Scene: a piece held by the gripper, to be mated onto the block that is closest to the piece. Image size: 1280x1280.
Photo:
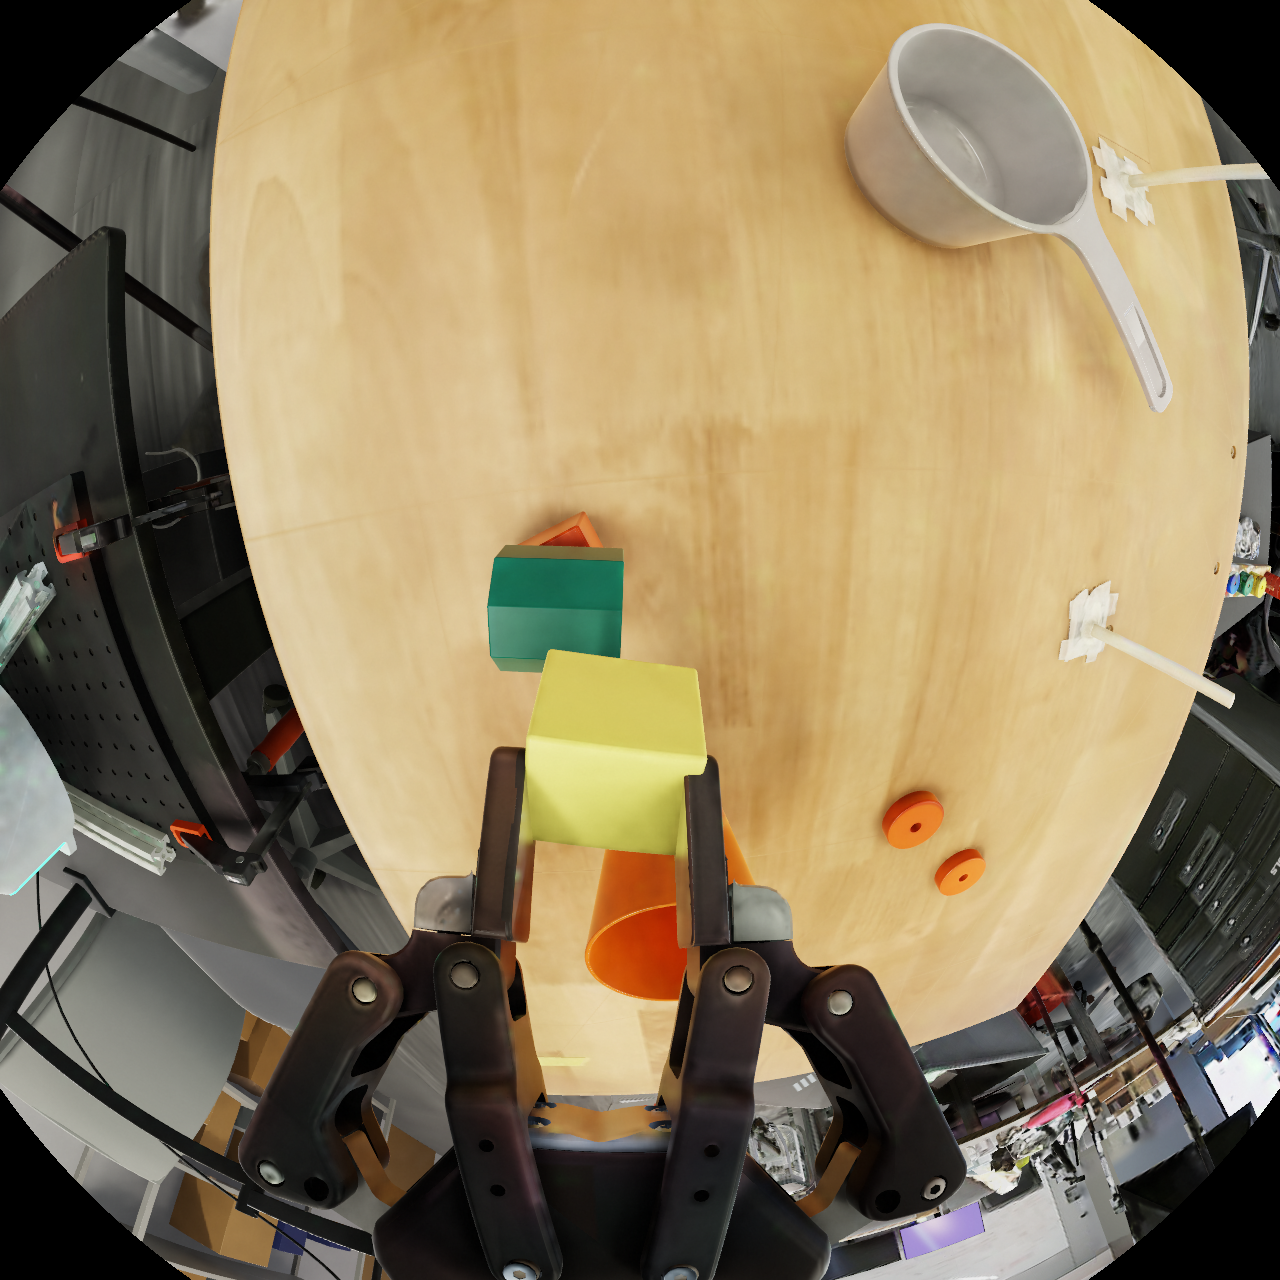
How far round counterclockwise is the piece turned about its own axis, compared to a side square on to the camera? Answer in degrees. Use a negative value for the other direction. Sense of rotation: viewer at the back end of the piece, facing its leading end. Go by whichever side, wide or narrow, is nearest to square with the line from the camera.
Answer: -6
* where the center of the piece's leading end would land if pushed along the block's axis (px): (615, 660)
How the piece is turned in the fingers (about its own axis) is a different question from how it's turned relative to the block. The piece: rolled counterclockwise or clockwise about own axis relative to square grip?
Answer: clockwise
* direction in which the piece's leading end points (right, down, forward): [-0.02, -0.43, 0.90]
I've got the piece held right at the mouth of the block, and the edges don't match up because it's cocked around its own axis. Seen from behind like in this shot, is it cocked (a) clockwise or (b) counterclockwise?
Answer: a
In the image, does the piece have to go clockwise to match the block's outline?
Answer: No.
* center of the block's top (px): (554, 635)
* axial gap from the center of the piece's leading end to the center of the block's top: 28.3 mm
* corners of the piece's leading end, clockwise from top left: (548, 646), (697, 666), (672, 768), (539, 752)
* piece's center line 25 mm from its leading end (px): (611, 780)
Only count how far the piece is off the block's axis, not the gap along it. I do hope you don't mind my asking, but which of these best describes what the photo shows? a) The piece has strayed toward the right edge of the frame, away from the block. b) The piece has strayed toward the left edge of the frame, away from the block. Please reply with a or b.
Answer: a
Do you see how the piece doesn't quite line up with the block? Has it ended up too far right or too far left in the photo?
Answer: It's ended up too far right.
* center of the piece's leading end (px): (614, 712)
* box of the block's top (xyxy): [486, 603, 623, 665]
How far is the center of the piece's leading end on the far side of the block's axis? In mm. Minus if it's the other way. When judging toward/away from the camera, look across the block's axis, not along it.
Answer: +4.9
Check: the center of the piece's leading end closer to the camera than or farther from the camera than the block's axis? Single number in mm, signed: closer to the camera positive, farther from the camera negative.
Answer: -4.9
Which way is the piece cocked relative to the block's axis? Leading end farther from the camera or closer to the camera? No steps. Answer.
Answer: closer
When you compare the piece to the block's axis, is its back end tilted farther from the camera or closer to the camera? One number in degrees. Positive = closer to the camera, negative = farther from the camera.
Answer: -2
